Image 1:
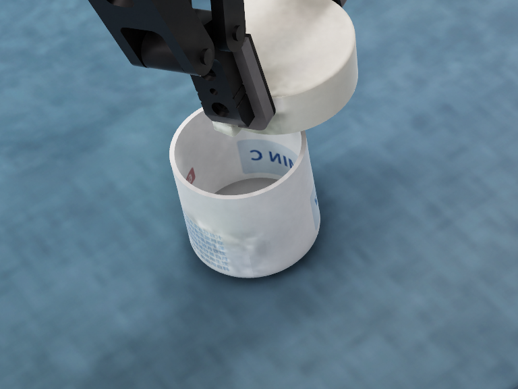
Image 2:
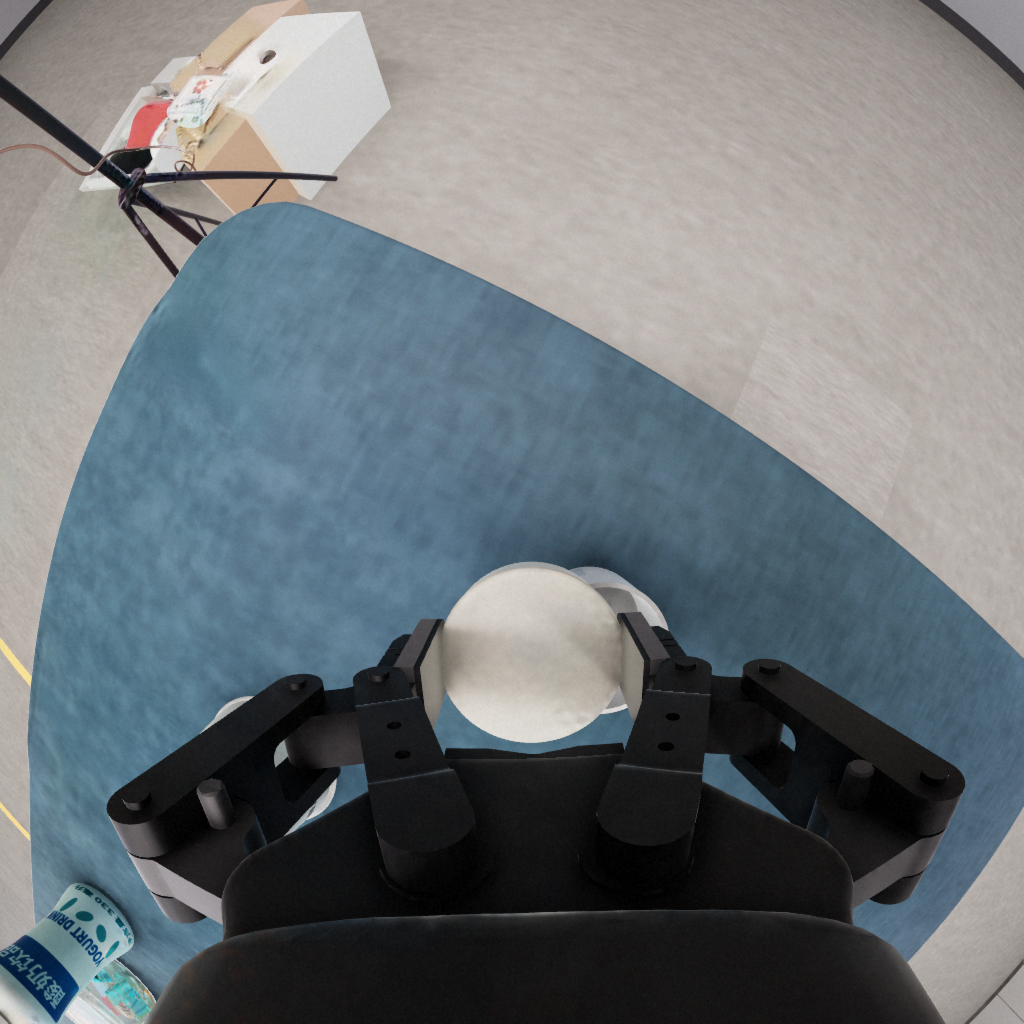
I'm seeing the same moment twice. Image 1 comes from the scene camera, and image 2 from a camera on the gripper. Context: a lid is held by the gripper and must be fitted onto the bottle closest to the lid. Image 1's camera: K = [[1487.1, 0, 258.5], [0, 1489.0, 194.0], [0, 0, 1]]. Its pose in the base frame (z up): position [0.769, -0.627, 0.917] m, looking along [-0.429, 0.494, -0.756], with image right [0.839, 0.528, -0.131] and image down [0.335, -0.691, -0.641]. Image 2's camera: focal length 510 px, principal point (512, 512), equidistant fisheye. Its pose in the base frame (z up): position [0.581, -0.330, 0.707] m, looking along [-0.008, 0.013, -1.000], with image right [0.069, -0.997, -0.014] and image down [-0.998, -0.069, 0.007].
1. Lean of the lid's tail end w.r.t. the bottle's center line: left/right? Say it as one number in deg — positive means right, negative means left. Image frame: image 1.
-0.6

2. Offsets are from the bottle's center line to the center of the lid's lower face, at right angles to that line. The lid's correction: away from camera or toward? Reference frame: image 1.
Toward the camera.
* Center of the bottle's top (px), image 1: (237, 145)
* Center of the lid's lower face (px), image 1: (283, 80)
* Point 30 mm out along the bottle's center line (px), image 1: (224, 86)
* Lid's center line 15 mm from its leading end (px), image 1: (277, 49)
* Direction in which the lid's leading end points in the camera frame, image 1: [0.14, 0.66, 0.74]
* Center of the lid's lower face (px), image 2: (531, 642)
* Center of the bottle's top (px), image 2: (603, 650)
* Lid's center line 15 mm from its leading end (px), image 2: (531, 656)
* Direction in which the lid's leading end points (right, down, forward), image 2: [0.03, -0.03, 1.00]
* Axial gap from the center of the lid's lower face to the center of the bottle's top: 10.4 mm
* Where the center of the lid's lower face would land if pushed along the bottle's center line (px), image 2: (530, 634)
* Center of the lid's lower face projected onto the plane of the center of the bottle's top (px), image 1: (286, 100)
